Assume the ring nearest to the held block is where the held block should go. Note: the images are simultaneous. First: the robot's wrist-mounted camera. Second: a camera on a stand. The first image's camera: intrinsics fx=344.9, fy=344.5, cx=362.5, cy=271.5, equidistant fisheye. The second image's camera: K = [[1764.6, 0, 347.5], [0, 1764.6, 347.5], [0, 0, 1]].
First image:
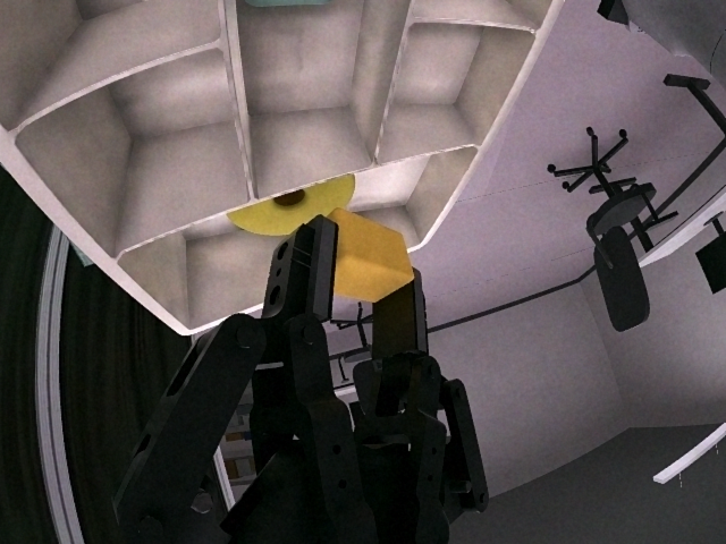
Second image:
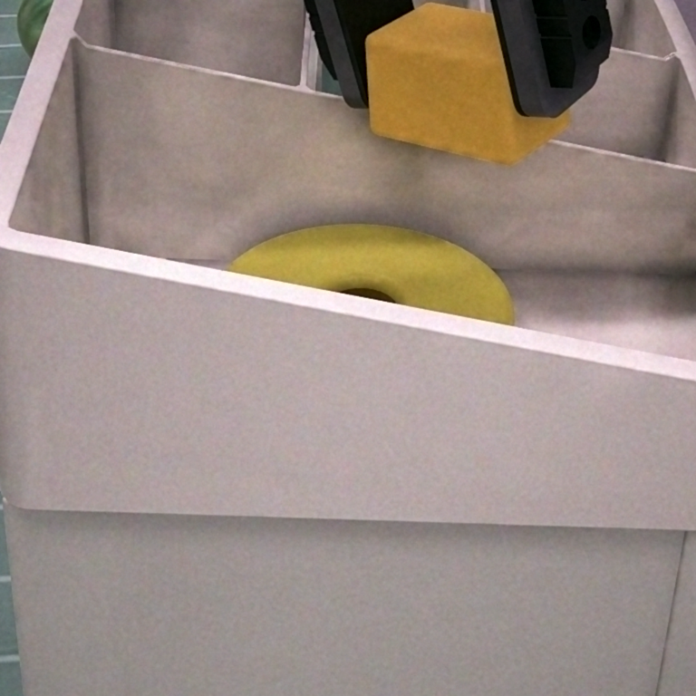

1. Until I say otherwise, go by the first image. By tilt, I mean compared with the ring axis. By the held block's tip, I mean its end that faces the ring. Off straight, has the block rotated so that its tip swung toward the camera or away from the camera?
Away from the camera
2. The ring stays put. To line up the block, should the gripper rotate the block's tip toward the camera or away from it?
Rotate the tip 5° toward the camera.
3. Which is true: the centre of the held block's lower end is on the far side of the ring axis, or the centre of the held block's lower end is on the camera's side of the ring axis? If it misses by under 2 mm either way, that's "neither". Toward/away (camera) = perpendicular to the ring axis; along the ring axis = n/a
camera's side
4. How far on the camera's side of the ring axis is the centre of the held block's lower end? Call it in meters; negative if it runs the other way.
0.011
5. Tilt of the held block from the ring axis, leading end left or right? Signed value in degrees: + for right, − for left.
5
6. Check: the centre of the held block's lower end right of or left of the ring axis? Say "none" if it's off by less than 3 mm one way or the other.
right
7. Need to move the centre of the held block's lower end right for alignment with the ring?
no
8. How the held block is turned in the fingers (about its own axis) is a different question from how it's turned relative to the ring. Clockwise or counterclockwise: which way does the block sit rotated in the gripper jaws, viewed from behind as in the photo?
Counterclockwise
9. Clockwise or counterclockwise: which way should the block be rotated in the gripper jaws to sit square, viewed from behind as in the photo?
Clockwise
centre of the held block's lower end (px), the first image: [353, 235]
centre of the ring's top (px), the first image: [290, 200]
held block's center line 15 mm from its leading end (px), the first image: [359, 267]
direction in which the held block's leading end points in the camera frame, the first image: [-0.17, -0.87, 0.47]
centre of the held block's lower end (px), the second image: [470, 132]
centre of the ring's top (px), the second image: [362, 297]
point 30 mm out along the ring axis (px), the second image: [367, 174]
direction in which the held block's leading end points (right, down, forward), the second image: [0.06, 0.86, 0.51]
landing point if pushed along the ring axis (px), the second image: [459, 264]
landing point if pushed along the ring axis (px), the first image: [335, 174]
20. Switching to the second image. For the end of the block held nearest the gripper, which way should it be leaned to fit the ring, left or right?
right
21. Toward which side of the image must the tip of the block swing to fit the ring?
Left
